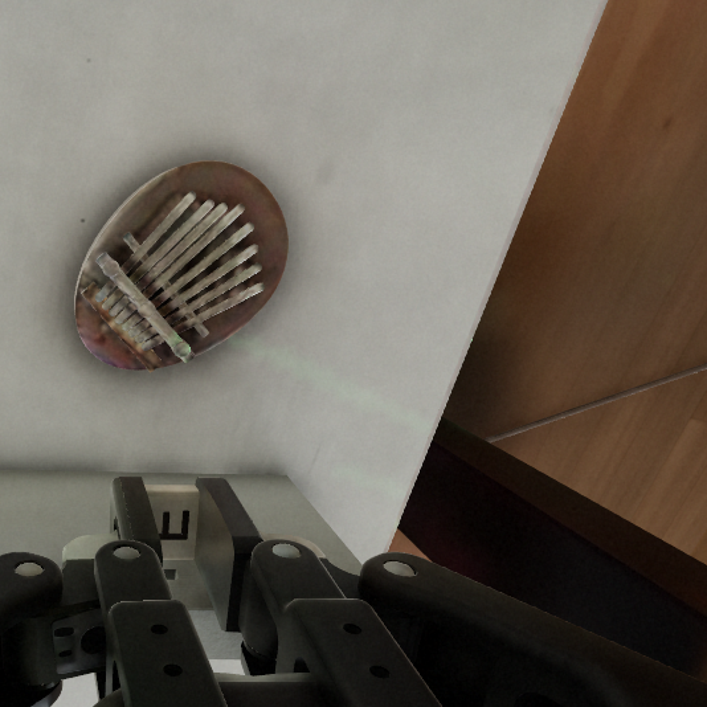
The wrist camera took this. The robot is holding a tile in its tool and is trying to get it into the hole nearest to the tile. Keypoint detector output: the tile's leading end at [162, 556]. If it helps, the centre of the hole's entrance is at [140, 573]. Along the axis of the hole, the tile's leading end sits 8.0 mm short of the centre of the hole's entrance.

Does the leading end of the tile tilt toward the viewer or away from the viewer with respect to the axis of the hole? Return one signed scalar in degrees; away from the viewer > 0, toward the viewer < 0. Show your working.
Leading end at [162, 556]
10 mm back along its center line: [164, 521]
If it were straight, that would be at [165, 522]
The difference has a component of 0.3 px away from the viewer
At about 1.71 px/mm, that's 0.3 / 1.71 = 0.2 mm
Its rear end leans asin(0.2 / 10) = 1° that way, so its leading end points toward the viewer
=> -1
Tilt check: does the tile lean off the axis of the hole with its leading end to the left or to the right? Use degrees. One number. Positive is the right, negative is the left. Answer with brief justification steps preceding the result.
Leading end at [162, 556]
10 mm back along its center line: [164, 521]
If it were straight, that would be at [165, 522]
The difference has a component of 0.8 px to the left
At about 3.99 px/mm, that's 0.8 / 3.99 = 0.2 mm
Its rear end leans asin(0.2 / 10) = 1° that way, so its leading end points to the right
=> +1
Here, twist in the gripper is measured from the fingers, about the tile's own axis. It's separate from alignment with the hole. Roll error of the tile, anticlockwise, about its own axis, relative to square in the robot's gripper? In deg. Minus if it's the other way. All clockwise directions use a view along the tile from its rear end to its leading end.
-1
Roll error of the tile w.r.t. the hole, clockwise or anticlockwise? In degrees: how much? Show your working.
Across its leading end, its midline runs from [125, 556] to [199, 556]
Matched to the hole, that would run from [125, 556] to [199, 556]
So it's rolled about 0°
=> 0°
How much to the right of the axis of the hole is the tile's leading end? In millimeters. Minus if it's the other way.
+5.3
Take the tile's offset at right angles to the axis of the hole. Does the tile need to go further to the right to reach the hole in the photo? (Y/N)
N
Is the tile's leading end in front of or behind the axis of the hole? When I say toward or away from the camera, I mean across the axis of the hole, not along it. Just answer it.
in front
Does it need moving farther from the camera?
Yes.
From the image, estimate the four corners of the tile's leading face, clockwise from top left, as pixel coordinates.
[124, 552], [197, 552], [201, 561], [126, 561]
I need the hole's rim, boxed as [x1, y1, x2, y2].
[103, 568, 179, 579]
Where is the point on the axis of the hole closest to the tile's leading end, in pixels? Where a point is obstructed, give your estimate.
[142, 547]
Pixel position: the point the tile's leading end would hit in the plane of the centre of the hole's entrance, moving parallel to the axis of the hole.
[160, 583]
